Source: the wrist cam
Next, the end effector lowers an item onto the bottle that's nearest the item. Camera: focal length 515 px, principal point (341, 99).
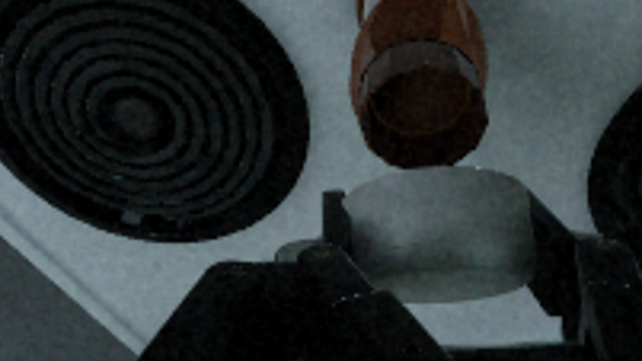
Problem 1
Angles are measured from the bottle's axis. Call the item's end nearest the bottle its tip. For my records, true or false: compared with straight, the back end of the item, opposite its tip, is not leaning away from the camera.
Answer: False
